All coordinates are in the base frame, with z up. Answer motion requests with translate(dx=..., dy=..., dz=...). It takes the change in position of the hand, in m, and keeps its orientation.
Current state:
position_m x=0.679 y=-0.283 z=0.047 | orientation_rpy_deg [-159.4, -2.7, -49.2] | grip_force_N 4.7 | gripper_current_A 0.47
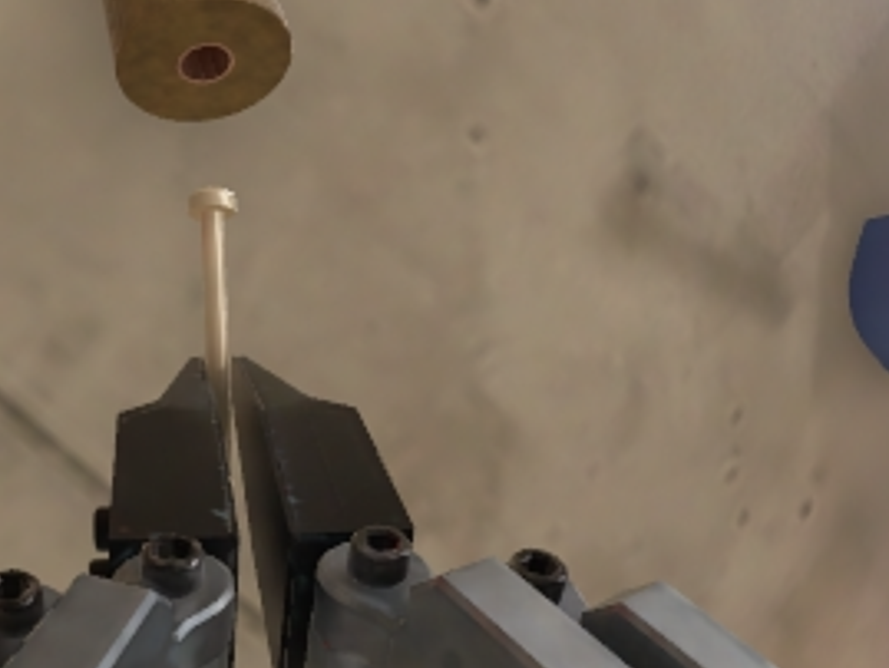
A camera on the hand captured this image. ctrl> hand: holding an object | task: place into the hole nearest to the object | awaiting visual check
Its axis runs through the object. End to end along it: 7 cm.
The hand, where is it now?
x=0.679 y=-0.283 z=0.047

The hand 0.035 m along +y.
translate(dx=0.000, dy=0.035, dz=0.000)
